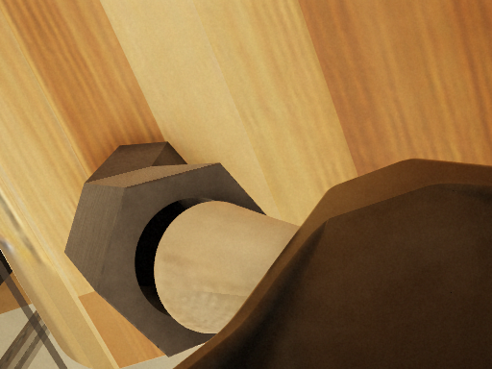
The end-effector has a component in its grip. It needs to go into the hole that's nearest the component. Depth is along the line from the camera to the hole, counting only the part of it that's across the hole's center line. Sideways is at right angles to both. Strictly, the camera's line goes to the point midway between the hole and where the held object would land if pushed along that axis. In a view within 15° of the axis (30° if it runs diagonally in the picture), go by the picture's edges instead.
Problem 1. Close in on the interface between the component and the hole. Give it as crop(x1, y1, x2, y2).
crop(80, 149, 300, 369)
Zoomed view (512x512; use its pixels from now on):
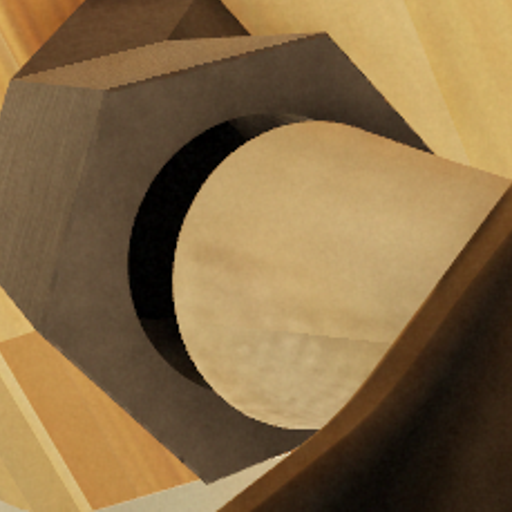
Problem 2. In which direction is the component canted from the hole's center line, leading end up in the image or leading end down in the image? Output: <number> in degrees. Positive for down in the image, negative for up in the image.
+6
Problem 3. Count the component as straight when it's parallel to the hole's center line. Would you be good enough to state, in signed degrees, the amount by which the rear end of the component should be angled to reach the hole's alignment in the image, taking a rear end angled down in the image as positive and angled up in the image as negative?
+6°
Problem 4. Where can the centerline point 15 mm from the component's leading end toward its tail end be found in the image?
(408,288)
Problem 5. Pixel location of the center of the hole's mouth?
(269,255)
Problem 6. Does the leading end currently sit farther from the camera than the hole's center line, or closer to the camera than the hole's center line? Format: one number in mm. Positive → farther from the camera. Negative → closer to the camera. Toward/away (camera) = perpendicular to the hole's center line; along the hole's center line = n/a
0
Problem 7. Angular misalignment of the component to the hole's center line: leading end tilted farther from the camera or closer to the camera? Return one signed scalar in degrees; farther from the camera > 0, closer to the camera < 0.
-3
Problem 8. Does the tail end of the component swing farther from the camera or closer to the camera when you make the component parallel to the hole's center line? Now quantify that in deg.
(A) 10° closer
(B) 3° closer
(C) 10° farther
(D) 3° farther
B
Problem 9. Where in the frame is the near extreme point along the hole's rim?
(141,200)
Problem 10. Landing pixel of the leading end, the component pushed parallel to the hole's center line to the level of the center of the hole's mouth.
(273,255)
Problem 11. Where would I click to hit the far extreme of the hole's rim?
(386,305)
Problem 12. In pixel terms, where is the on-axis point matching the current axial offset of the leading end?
(310,272)
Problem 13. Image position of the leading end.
(313,272)
